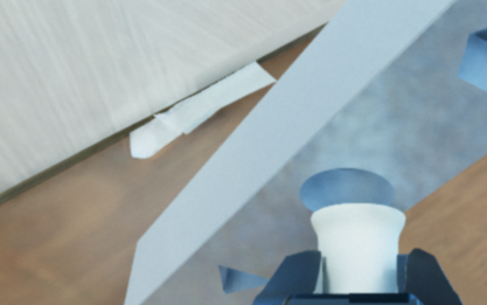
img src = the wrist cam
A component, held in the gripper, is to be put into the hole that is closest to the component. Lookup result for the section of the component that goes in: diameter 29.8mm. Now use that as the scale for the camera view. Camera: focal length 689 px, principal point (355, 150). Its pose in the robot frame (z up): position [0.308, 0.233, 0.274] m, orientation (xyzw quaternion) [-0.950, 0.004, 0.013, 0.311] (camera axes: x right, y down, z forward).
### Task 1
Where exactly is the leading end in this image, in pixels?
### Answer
(358, 218)

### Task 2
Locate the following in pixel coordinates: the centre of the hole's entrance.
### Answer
(346, 195)

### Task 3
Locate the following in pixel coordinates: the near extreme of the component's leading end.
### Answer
(358, 202)

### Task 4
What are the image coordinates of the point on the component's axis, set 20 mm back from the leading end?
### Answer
(358, 280)

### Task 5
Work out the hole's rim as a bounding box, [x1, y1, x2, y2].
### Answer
[299, 168, 394, 219]

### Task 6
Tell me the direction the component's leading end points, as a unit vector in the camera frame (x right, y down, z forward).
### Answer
[0.00, -0.92, 0.39]

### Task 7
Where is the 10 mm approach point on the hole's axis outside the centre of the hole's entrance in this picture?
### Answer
(346, 221)

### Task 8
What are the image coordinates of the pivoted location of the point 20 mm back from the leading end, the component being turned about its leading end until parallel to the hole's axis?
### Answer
(358, 275)

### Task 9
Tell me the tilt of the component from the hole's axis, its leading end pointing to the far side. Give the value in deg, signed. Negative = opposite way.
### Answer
-13

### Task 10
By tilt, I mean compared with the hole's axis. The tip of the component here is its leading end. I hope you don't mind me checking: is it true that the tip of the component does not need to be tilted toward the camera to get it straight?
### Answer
Yes

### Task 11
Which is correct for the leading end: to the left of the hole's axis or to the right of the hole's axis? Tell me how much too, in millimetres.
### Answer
Right, 3.6 mm

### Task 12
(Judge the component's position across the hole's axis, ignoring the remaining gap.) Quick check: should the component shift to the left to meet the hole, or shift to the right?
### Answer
It should shift to the left.

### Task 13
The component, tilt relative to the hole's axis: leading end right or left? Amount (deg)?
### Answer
0°

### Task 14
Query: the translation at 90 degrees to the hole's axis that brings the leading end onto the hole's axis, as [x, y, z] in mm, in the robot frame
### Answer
[-3.7, 0.0, -1.8]

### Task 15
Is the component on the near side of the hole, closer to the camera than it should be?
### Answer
Yes

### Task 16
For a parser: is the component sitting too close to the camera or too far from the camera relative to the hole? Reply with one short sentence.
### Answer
It is too close to the camera.

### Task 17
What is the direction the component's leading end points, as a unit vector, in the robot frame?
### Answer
[0.01, 0.97, 0.23]

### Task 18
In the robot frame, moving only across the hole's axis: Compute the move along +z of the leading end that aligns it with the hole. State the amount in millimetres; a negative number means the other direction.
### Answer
-1.8
